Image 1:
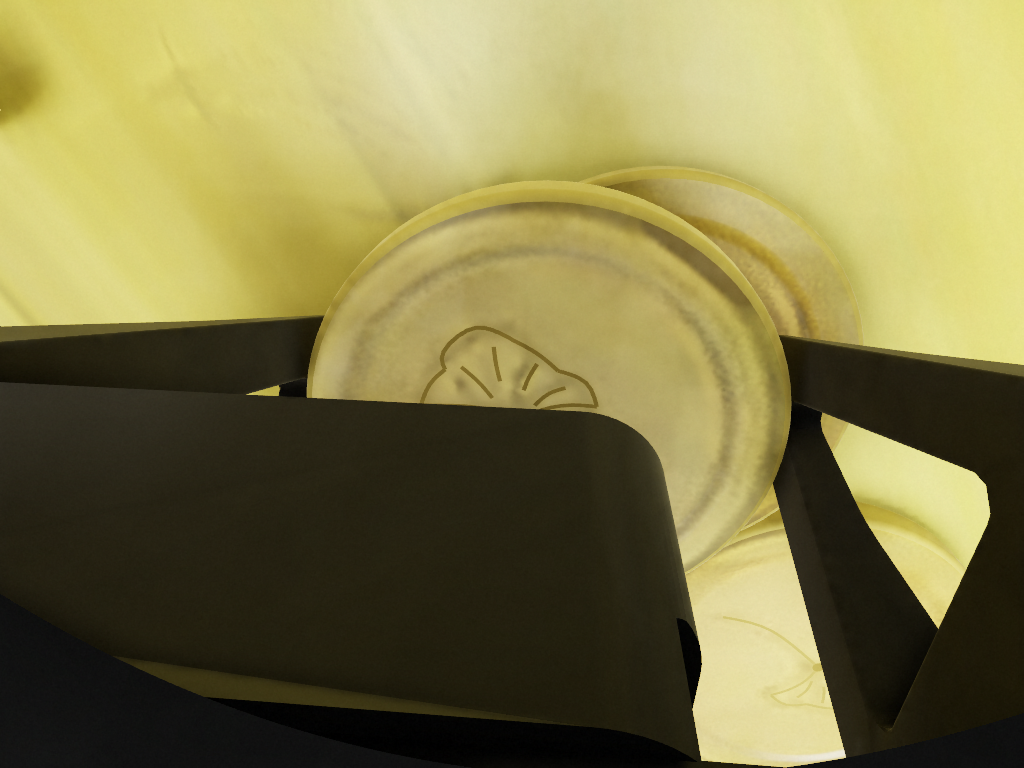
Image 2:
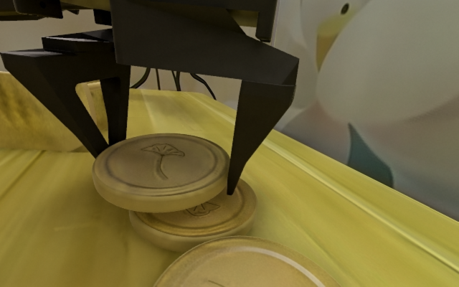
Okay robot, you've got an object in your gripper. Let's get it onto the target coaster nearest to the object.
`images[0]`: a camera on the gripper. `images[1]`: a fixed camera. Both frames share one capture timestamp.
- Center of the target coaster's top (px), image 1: (649, 385)
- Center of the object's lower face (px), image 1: (543, 409)
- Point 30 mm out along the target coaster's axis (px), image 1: (671, 464)
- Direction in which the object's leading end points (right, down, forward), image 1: [0.07, -0.47, 0.88]
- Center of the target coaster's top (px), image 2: (196, 192)
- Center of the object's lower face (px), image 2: (167, 169)
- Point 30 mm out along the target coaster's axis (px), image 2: (199, 149)
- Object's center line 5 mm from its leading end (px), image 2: (167, 162)
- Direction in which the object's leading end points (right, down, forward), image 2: [-0.10, 0.91, 0.41]
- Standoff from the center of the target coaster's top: 13 mm
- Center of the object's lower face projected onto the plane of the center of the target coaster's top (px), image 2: (167, 187)
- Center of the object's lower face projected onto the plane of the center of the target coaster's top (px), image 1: (546, 381)

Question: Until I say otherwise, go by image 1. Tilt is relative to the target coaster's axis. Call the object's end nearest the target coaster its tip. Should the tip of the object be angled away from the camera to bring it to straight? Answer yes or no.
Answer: yes

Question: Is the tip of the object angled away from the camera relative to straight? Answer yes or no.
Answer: no

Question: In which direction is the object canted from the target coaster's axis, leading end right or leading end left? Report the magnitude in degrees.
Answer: 0°

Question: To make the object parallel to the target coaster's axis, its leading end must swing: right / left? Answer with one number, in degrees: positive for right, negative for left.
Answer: 0

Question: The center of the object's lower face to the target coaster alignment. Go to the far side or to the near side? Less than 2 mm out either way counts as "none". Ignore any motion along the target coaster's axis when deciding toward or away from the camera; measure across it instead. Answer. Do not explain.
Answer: Far side

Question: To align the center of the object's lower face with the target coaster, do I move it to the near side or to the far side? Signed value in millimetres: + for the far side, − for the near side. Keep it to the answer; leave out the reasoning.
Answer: 3
